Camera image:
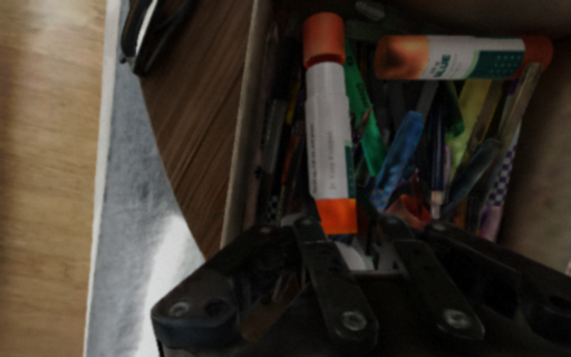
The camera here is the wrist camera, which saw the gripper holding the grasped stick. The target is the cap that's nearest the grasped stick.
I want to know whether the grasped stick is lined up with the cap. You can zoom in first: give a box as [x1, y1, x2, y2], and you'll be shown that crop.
[140, 0, 380, 240]
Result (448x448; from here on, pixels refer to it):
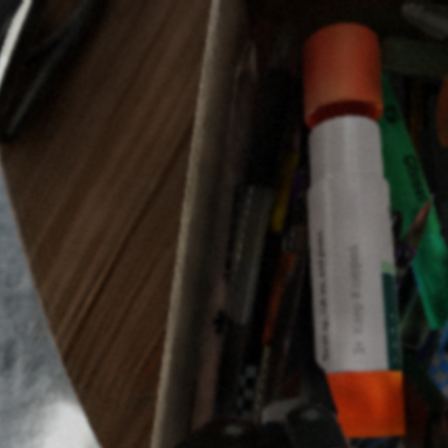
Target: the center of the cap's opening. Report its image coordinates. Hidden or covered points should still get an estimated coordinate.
(343, 117)
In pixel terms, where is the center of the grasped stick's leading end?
(344, 135)
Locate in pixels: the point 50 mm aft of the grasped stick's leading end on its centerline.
(353, 281)
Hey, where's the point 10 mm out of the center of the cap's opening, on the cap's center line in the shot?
(344, 146)
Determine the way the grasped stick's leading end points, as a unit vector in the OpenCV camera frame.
[-0.04, -0.99, 0.14]
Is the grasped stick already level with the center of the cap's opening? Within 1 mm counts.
No
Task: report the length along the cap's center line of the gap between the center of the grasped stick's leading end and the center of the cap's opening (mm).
7.5 mm
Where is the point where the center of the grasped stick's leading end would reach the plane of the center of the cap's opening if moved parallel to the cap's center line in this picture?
(343, 113)
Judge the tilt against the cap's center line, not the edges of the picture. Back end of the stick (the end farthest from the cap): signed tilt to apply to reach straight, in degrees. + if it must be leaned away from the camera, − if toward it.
6°
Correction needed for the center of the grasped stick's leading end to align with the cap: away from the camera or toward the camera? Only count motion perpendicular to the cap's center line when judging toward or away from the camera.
Away
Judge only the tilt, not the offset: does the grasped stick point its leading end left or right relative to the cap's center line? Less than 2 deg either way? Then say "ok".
ok
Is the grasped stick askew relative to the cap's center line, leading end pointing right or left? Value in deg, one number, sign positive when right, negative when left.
-1
